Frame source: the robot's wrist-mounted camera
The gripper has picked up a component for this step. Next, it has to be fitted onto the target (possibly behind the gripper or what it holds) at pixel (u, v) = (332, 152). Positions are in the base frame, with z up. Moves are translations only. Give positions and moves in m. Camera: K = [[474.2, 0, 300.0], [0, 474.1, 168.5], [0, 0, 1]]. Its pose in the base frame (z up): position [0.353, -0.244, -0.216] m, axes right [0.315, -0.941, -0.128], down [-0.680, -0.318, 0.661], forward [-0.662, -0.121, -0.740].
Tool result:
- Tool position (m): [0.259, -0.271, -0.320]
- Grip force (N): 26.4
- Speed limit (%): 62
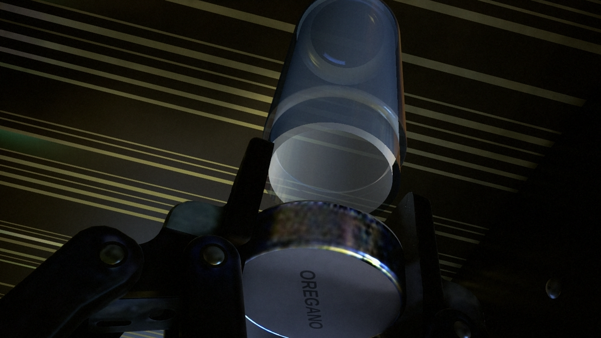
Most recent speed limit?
62%

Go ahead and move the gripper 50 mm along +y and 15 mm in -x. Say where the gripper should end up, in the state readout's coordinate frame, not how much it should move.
[0.244, -0.221, -0.320]

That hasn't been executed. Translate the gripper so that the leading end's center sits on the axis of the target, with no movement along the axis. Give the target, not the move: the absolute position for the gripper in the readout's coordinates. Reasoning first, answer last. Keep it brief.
Now at [0.259, -0.271, -0.320]
Move by [0.011, 0.003, 0.000]
x: 0.259 + 0.011 = 0.270
y: -0.271 + 0.003 = -0.268
z: -0.320 + 0.000 = -0.320
Final answer: [0.270, -0.268, -0.320]
